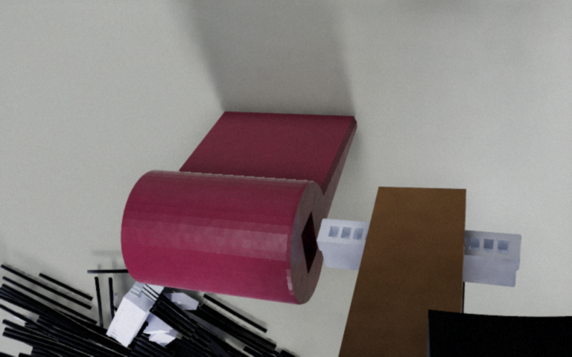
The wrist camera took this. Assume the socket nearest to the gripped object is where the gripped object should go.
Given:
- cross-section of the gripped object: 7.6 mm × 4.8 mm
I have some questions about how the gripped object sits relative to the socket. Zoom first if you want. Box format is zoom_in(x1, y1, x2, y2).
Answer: zoom_in(220, 37, 540, 357)
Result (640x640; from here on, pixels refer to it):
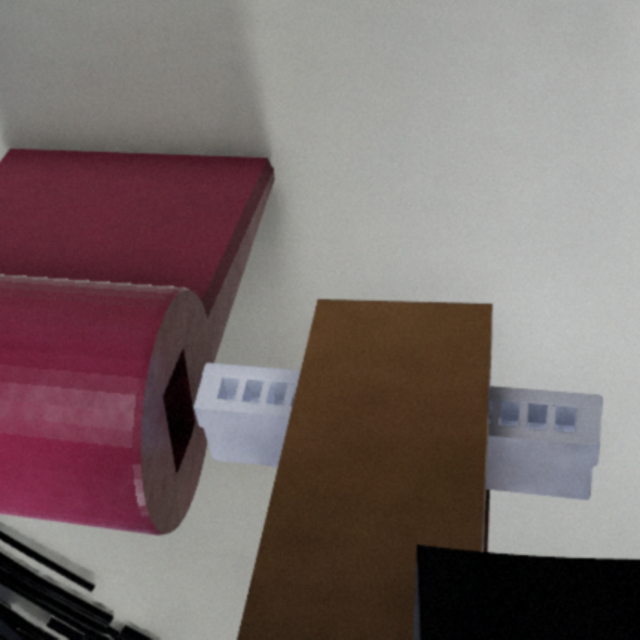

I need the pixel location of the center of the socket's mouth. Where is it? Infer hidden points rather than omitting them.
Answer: (180, 411)

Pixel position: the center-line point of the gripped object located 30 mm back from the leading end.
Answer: (582, 447)

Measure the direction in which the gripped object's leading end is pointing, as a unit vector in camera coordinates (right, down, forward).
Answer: [-0.94, -0.06, 0.33]

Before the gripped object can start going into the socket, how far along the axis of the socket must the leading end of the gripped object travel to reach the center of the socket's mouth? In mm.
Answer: 2.8 mm

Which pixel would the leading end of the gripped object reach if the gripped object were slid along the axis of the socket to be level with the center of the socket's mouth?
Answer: (174, 408)

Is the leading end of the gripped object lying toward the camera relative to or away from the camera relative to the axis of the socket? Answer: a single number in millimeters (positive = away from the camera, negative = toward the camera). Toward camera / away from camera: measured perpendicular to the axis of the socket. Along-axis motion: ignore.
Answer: -1.8

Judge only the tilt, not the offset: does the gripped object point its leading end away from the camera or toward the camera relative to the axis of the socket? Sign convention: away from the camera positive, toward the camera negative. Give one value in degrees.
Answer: 0

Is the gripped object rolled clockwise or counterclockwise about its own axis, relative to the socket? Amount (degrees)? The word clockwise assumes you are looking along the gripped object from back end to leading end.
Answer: Counterclockwise, 11°

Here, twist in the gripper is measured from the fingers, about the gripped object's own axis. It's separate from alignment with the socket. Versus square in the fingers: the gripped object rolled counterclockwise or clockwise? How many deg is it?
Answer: Counterclockwise, 10°

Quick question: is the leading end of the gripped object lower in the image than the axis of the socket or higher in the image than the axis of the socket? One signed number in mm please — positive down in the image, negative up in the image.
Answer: -0.2

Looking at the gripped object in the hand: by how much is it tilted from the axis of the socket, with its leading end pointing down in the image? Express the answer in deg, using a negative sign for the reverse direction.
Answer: 0
